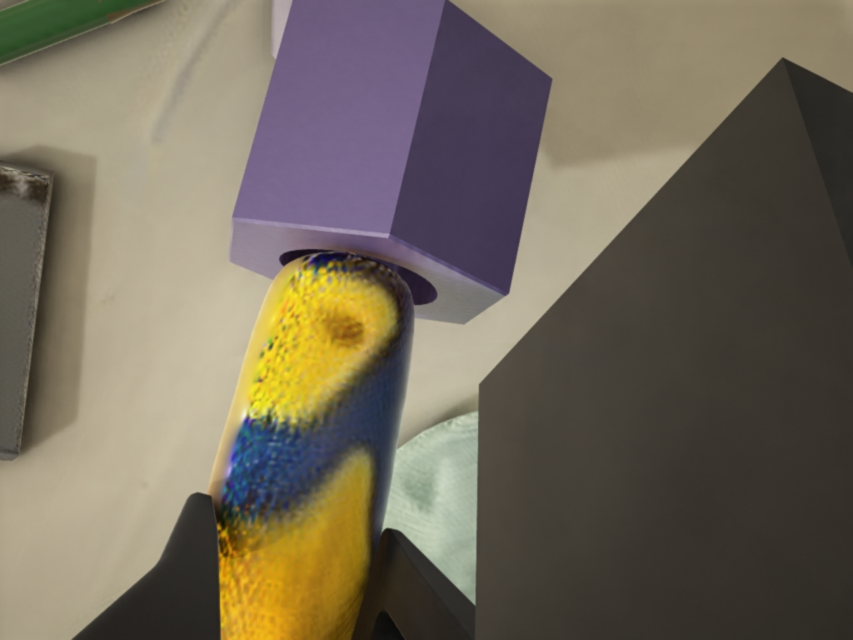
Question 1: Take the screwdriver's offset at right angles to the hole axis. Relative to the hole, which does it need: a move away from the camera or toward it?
away

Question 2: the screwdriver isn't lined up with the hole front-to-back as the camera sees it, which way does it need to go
back, away from the camera

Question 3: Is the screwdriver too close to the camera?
Yes.

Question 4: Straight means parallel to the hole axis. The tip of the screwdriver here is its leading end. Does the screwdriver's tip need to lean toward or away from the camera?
It needs to lean toward the camera.

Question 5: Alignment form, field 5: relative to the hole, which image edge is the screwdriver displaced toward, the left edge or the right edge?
Left edge
